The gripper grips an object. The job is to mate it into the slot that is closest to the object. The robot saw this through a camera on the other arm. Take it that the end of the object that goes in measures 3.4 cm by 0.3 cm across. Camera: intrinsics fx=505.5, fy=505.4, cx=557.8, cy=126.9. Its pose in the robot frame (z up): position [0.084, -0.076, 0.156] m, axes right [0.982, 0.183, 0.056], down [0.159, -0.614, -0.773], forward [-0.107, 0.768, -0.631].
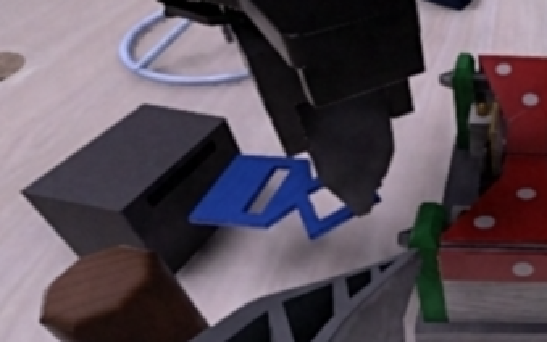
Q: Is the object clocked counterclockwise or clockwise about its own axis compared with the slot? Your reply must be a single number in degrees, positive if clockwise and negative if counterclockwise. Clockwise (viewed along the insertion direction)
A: -7.9

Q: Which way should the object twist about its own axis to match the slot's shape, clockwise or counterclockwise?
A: clockwise

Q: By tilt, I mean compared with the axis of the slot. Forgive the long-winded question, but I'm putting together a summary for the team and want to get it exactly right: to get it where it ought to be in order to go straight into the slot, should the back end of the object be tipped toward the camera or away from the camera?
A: Away

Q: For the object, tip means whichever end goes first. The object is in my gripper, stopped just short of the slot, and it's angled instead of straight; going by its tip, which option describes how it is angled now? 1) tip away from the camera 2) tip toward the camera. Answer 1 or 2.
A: 1

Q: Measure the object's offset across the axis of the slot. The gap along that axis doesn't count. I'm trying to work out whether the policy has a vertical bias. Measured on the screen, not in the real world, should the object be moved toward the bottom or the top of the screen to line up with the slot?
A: Top

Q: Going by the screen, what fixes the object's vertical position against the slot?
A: Bring it higher
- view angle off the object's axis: 45.3 degrees

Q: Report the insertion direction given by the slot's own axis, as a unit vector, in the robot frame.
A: [-1.00, 0.00, 0.00]

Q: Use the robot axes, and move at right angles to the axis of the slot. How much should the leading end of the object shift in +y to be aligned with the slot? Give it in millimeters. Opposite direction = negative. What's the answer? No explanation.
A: 4.6

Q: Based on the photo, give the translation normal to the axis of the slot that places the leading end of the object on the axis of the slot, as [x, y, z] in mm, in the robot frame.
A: [0.0, 4.6, -0.1]

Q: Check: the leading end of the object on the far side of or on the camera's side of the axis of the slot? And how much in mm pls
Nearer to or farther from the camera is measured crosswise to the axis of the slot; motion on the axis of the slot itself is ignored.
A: camera's side, 2.9 mm

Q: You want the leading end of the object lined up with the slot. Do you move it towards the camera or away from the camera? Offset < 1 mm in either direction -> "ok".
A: away

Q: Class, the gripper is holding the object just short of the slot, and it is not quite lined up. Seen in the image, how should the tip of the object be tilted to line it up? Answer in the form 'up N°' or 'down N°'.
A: up 5.2°

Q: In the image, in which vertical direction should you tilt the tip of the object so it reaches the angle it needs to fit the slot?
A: Up
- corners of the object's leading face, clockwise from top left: (238, 153), (242, 158), (192, 222), (187, 218)
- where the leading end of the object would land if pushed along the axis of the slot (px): (176, 179)
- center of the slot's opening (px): (184, 171)
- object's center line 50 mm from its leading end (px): (322, 194)
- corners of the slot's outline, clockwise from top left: (145, 198), (212, 138), (217, 149), (152, 208)
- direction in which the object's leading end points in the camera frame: [-0.98, -0.04, 0.20]
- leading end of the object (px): (216, 186)
